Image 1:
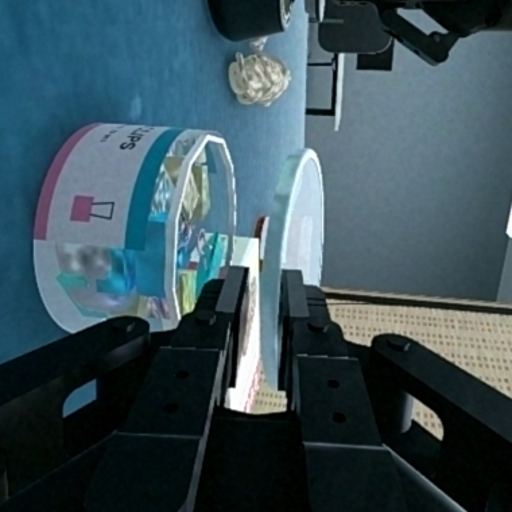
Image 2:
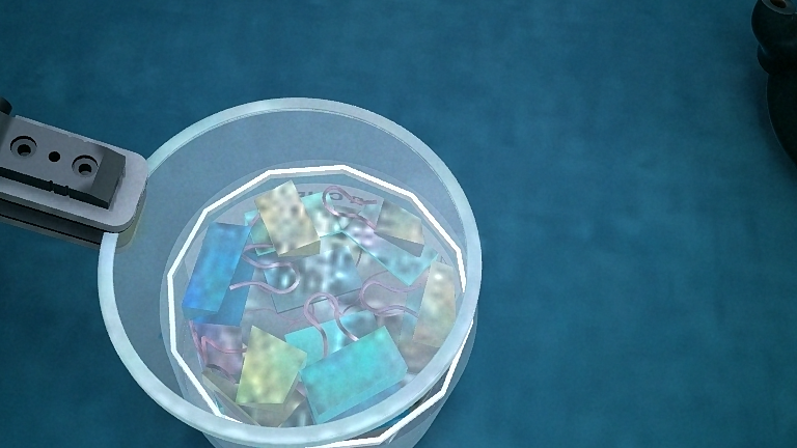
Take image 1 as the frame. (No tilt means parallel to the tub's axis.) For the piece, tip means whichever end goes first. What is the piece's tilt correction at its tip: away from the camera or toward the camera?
The tip needs 5° toward the camera.

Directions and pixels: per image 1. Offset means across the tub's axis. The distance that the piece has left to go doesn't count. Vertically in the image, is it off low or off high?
Low

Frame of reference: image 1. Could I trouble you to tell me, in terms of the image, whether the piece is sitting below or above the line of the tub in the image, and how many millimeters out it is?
Below, 8.3 mm

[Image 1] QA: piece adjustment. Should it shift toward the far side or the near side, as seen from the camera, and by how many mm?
Far side, 5.2 mm

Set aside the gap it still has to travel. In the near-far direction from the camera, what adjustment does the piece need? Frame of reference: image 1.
Move it farther from the camera.
